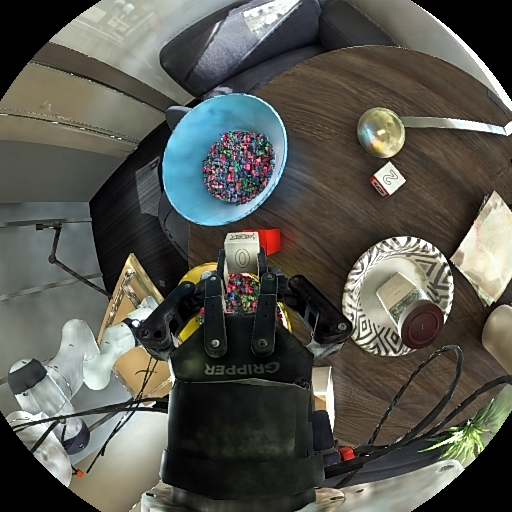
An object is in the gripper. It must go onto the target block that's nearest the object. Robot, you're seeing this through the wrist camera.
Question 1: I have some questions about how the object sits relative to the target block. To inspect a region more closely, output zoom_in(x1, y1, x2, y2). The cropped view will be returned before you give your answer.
zoom_in(200, 200, 300, 300)
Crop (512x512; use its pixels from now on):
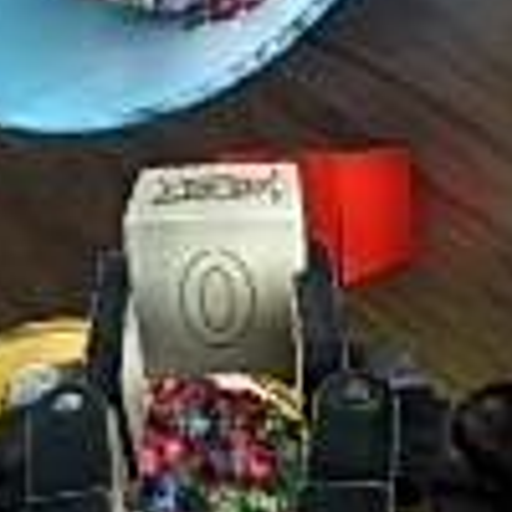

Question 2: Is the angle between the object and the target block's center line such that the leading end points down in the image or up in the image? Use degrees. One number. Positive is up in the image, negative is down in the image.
+20

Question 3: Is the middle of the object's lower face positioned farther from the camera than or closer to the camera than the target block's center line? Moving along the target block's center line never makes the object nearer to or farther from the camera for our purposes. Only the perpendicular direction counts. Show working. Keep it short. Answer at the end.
Leading end at (222, 237), target block at (277, 218)
Gap along the axis ≈ 25.1 mm
Pushed straight on, it lands at (270, 227)
Its miss has a component of 7.9 px farther from the camera
Scale that way ≈ 4.29 px/mm
Offset = 7.9 / 4.29 = 1.8 mm
So: farther

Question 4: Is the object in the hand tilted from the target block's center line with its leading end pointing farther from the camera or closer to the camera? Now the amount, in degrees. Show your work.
Leading end at (222, 237)
20 mm back along its center line: (219, 277)
If it were straight, that would be at (174, 248)
The difference has a component of 31.7 px closer to the camera
At about 5.05 px/mm, that's 31.7 / 5.05 = 6.3 mm
Its tail end leans asin(6.3 / 20) = 18° that way, so its leading end points farther from the camera
So: farther, 18°

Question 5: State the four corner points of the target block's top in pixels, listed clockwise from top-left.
(213, 154), (338, 149), (342, 286), (219, 284)

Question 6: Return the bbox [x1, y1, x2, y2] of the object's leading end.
[139, 160, 300, 311]

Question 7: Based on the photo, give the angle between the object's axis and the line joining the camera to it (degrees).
21°

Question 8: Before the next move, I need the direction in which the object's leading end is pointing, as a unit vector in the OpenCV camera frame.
[-0.03, -0.39, 0.92]

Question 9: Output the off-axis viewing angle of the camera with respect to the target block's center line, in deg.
22°

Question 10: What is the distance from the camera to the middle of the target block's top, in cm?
22.7 cm

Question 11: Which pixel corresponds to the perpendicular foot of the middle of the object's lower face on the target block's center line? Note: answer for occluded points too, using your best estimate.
(228, 228)
